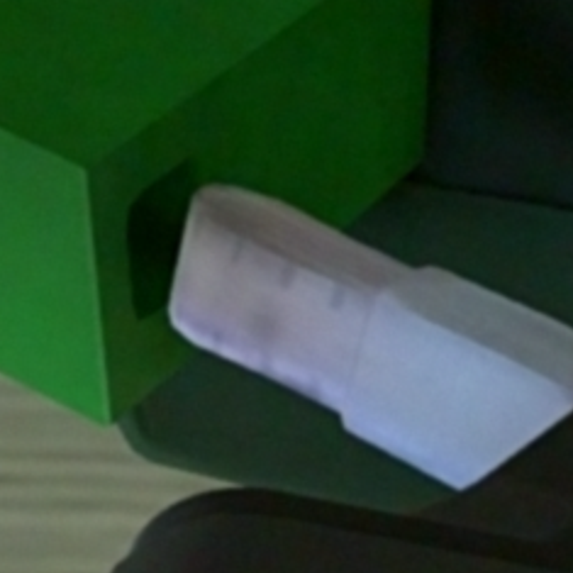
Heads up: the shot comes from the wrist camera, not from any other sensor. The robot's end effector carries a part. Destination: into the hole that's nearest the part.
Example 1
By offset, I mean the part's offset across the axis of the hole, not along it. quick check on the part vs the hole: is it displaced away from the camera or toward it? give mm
toward the camera, 7.0 mm
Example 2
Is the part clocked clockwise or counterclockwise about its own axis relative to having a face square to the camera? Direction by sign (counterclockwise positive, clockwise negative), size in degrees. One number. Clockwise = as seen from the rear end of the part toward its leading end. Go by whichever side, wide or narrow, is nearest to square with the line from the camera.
+29
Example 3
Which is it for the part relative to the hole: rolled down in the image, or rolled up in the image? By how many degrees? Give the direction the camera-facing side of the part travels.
Up, 19 degrees
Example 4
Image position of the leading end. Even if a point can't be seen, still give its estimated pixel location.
(192, 249)
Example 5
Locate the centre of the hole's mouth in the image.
(171, 236)
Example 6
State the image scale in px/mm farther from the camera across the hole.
5.6
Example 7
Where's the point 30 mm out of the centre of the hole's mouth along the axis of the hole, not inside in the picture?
(438, 366)
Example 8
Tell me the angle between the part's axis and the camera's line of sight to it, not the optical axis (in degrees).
63 degrees
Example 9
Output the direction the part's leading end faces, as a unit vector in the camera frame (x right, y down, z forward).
[-0.89, -0.42, 0.19]
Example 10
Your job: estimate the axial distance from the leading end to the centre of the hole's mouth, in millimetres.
6.5 mm
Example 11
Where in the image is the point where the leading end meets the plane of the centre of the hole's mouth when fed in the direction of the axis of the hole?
(134, 220)
